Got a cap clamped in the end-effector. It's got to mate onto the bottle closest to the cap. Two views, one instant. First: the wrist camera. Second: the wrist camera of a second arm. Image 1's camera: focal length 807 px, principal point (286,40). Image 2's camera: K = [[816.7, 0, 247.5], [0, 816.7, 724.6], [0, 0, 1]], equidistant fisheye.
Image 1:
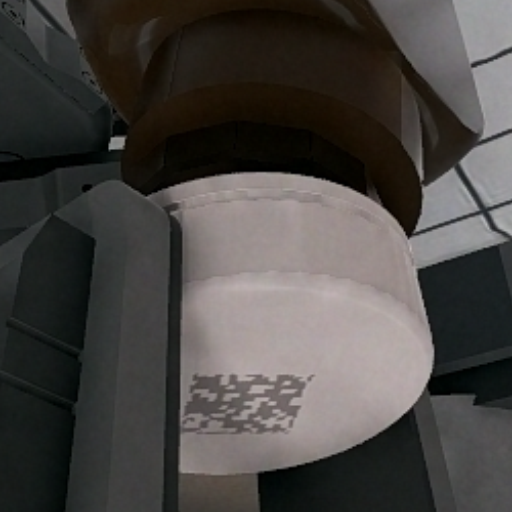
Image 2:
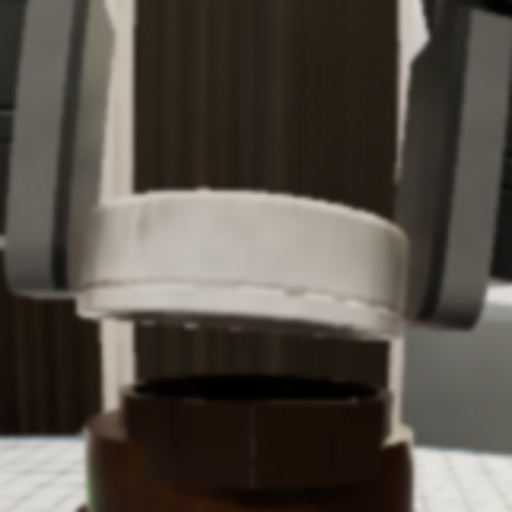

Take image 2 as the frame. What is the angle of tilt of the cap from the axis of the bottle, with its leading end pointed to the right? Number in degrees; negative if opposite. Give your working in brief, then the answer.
Leading end at (239,323)
10 mm back along its center line: (246,243)
If it were straight, that would be at (240,242)
The difference has a component of 5.8 px to the right
At about 8.51 px/mm, that's 5.8 / 8.51 = 0.7 mm
Its rear end leans asin(0.7 / 10) = 4° that way, so its leading end points to the left
Answer: -4

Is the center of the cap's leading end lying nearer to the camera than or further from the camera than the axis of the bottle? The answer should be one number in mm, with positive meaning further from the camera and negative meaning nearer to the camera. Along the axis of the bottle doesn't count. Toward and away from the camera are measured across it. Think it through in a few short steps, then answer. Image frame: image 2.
Image 2: leading end at (239,323), bottle at (255,386)
Image 1: leading end at (244,286), bottle at (249,243)
Let g be the gap along the axis, d the offset away from image 2's camera, and s the offset to the right in image 2
s ≈ -2.0 mm
In image 2 it looks 7.8 mm out along the axis: 0.99 g + 0.11 d = 7.8
In image 1 it looks -0.3 mm across the axis (right is positive): 0.78 d + 0.62 s = -0.3
Solving: g = 7.7 mm, d = 1.2 mm
Answer: 1.2

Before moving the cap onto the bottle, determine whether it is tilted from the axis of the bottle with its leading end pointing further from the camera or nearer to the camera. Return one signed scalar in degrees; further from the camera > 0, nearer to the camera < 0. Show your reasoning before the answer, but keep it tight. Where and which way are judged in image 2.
If it were straight, the cap would be seen about 88° from end-on
It's seen about 93° from end-on
Its rear end leans 93 - 88 = 5° further from the camera, so its leading end points nearer to the camera
Answer: -5
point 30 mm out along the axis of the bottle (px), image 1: (237,504)
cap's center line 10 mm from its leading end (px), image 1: (250,368)
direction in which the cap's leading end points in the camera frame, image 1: [-0.11, -0.63, 0.77]
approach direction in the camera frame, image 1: [0.00, -0.62, 0.78]
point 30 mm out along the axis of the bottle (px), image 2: (259,143)
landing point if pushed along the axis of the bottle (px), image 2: (239,385)
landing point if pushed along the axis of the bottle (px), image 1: (247,231)

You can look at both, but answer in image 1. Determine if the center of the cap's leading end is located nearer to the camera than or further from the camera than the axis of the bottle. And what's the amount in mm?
2.3 mm nearer

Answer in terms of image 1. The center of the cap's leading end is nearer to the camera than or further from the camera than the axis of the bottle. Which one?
nearer

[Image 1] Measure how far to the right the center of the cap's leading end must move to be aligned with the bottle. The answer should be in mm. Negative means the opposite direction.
0.3
